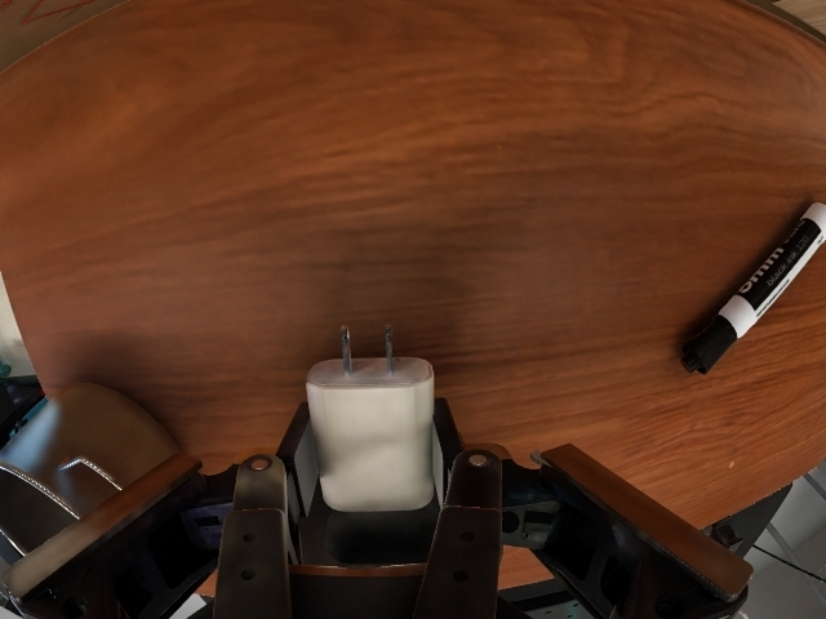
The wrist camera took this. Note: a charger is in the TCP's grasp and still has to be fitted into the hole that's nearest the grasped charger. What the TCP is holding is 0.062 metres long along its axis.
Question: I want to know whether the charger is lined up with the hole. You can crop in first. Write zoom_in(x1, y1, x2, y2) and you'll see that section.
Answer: zoom_in(190, 220, 550, 580)
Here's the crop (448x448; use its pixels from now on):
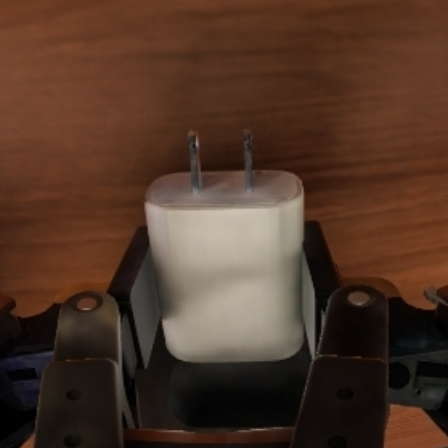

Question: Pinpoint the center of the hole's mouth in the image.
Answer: [247, 386]

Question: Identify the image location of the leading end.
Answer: [235, 336]

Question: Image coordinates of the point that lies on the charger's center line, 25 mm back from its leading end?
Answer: [229, 263]

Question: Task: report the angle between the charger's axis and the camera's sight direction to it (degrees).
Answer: 50.7

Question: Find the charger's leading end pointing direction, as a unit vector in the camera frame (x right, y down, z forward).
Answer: [0.02, 0.97, 0.24]

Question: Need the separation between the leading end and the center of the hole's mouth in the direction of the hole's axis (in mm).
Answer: 4

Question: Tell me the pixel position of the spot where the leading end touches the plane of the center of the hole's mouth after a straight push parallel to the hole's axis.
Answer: [235, 344]

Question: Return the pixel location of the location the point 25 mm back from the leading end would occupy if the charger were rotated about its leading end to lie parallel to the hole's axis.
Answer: [229, 271]

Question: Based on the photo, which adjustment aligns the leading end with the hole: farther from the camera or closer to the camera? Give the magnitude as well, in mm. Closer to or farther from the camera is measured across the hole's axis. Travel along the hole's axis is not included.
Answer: 16 mm closer

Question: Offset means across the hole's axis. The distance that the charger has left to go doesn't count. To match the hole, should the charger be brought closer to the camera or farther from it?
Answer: Closer

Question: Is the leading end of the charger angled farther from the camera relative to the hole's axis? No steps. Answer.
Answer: No

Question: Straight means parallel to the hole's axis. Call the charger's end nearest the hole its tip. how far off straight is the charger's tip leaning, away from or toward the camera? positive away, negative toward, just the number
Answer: -7.9°
